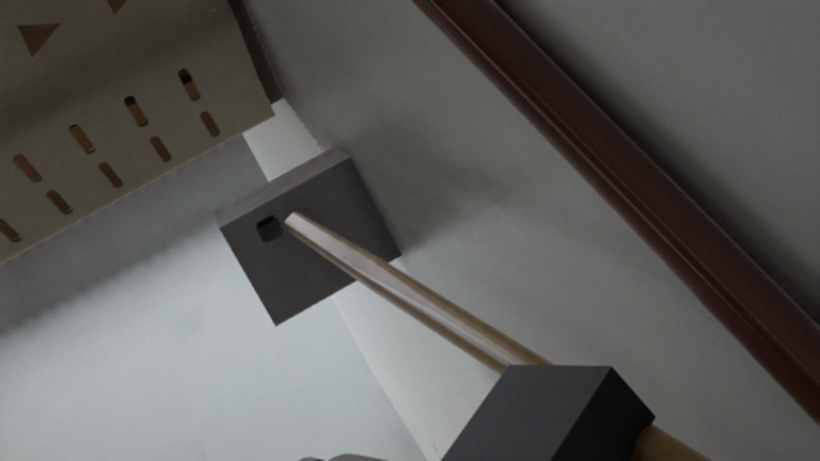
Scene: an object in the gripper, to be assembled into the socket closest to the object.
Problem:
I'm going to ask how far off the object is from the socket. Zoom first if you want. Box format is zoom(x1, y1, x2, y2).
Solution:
zoom(220, 180, 340, 300)
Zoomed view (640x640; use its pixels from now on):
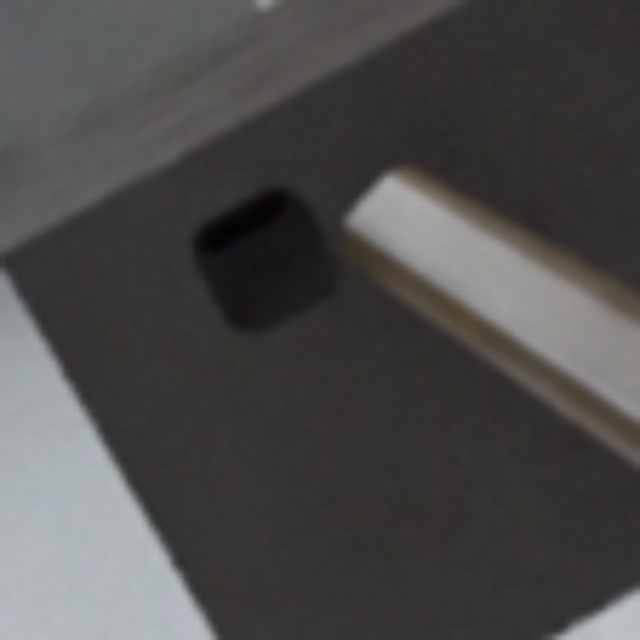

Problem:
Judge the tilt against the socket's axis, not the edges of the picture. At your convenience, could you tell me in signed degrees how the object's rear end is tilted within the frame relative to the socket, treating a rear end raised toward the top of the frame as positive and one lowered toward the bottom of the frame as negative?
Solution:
+3°

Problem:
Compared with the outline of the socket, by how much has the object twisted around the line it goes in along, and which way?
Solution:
Anticlockwise, 16°.

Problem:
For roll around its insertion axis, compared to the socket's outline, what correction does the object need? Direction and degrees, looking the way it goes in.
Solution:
Clockwise 16°

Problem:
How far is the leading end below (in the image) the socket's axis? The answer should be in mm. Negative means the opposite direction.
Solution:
-6.0

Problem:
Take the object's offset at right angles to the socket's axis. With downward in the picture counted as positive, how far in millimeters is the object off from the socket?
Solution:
-6.0 mm

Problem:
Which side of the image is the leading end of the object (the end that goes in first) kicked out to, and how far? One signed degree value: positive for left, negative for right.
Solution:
3°

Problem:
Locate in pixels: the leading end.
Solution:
[404, 230]

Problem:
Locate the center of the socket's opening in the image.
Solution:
[266, 261]

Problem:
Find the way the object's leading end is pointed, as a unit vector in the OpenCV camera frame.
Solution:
[-0.29, -0.12, 0.95]

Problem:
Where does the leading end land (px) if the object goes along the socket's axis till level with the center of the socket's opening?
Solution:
[351, 161]

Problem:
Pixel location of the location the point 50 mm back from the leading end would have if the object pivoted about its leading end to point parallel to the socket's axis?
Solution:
[541, 405]
